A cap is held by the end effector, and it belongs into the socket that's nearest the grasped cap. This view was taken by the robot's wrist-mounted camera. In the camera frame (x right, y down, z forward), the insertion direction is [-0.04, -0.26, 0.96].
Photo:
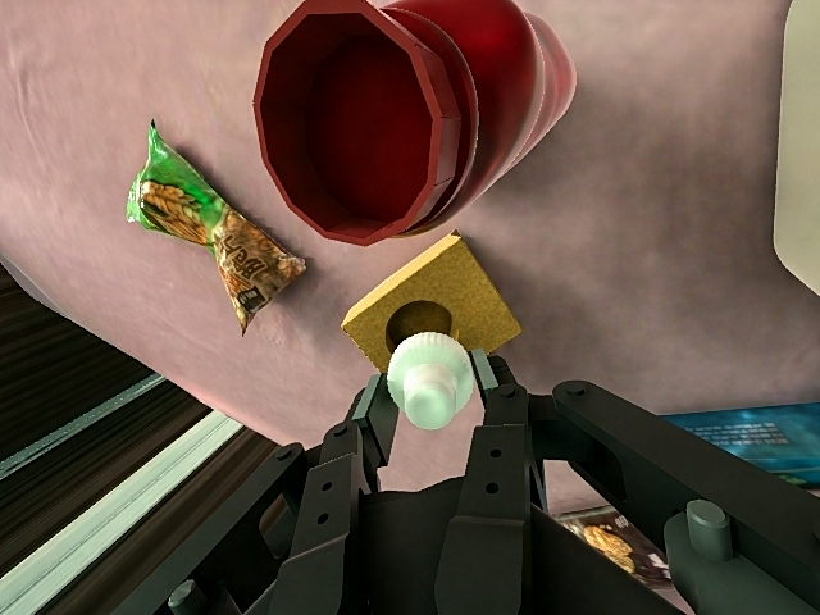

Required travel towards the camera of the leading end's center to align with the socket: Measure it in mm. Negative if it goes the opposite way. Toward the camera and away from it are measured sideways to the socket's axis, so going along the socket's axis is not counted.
7.9
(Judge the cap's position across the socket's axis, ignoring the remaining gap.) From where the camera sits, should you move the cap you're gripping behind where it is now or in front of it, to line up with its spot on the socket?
In front
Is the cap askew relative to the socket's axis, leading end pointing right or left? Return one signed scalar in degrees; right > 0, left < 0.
6.2
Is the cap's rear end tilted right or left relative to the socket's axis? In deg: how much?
left, 6.2°
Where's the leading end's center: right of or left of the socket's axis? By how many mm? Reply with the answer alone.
right, 0.3 mm
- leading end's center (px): (430, 369)
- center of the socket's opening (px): (421, 335)
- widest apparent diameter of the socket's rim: 73 px
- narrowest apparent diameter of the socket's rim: 68 px
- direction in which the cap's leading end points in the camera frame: [0.07, -0.26, 0.96]
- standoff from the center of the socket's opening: 26.3 mm
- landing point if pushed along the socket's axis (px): (425, 348)
